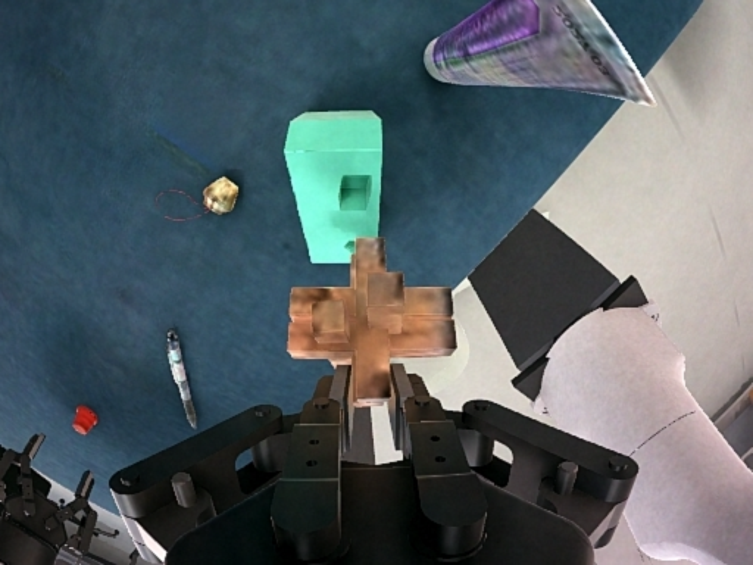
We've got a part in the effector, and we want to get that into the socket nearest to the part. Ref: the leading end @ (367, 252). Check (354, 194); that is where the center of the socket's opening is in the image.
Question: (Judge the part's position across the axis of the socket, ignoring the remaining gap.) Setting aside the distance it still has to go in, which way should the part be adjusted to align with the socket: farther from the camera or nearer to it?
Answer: Nearer
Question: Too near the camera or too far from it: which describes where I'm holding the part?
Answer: Too far from it.
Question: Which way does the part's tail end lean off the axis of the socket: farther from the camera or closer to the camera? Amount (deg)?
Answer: 0°
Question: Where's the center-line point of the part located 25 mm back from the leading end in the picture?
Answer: (367, 298)
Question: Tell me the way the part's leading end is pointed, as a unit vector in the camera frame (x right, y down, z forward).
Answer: [-0.02, -0.90, 0.44]
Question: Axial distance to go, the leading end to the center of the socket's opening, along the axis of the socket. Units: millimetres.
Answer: 29 mm
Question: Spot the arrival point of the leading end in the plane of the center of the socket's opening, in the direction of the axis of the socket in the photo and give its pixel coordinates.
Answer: (366, 205)
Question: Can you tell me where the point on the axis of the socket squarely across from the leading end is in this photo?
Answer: (354, 241)
